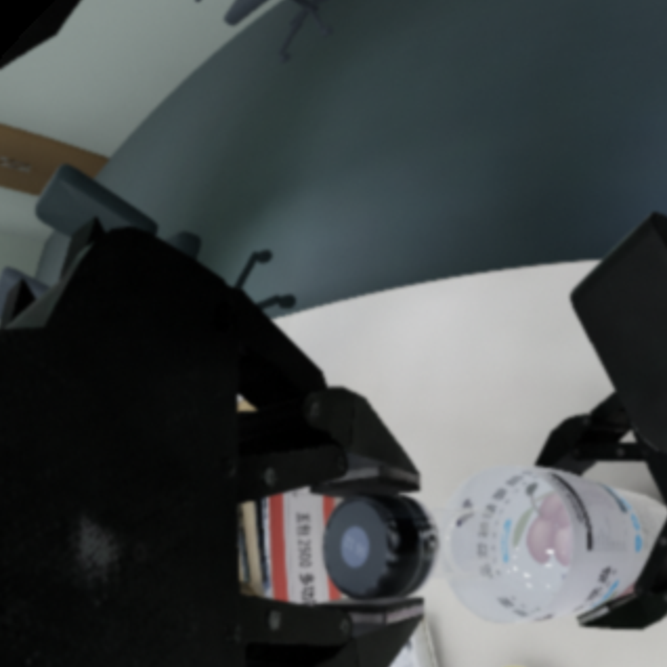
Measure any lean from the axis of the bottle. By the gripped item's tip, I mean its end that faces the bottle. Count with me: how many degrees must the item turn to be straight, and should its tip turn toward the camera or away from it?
3 degrees, toward the camera.

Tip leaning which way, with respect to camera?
Away from the camera.

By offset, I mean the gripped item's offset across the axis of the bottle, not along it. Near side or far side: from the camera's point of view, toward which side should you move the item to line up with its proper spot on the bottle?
Far side

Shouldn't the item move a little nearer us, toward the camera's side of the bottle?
No
